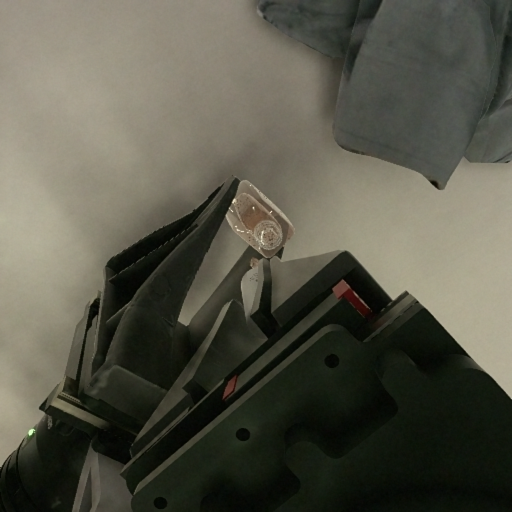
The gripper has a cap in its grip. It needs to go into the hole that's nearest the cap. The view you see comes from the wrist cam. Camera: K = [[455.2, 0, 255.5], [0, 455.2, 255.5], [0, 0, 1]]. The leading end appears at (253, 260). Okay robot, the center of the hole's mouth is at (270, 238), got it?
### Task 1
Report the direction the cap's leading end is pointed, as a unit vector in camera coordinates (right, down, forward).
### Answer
[-0.09, -0.35, 0.93]
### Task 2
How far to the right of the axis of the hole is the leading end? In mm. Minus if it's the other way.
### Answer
-7.4
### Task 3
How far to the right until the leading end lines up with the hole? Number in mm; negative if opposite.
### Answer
7.4
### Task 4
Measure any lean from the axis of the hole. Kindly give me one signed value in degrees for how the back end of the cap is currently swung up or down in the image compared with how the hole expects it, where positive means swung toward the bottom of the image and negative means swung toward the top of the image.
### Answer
-2.8°
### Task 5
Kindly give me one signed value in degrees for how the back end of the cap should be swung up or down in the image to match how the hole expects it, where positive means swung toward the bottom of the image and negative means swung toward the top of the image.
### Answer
+2.8°
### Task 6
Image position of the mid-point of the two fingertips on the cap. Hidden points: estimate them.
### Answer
(290, 319)
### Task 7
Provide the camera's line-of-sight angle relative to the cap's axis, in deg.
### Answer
21.5°
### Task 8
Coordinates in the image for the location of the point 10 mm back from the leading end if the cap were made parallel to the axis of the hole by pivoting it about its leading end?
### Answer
(259, 269)
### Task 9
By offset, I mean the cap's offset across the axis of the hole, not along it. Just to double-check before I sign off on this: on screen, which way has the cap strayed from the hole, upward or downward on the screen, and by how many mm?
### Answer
Downward, 9.2 mm
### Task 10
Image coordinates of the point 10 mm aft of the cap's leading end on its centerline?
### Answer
(255, 269)
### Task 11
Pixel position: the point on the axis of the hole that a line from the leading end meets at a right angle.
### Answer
(270, 239)
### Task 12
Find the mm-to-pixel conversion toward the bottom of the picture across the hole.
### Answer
2.2
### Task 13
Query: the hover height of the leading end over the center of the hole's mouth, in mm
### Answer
1.0 mm
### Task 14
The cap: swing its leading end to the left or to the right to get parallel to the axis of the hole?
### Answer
left
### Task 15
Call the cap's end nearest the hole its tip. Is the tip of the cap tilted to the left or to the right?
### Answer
The tip is tilted to the right.
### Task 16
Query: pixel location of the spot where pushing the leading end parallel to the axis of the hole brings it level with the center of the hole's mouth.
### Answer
(253, 259)
